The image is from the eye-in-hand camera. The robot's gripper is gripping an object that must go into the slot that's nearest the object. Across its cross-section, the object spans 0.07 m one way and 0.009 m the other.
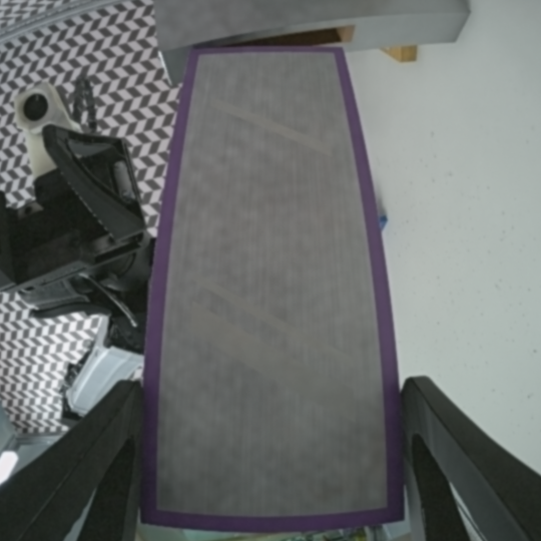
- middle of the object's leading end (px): (266, 53)
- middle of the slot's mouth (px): (274, 44)
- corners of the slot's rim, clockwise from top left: (200, 51), (345, 26), (342, 41), (203, 66)
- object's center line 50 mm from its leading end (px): (267, 133)
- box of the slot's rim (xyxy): [200, 26, 345, 66]
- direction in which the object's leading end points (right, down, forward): [-0.01, -0.88, 0.48]
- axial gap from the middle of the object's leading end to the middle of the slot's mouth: 9 mm
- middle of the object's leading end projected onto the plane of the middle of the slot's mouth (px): (261, 39)
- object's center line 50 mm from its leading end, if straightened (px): (297, 142)
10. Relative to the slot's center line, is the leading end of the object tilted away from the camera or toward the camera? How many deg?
away, 13°
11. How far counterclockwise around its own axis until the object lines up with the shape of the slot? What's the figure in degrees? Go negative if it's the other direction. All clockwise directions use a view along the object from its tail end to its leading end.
1
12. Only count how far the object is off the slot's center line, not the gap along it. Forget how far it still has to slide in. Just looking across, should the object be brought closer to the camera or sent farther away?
farther away
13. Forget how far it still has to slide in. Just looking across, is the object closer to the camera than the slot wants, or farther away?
closer
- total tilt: 17°
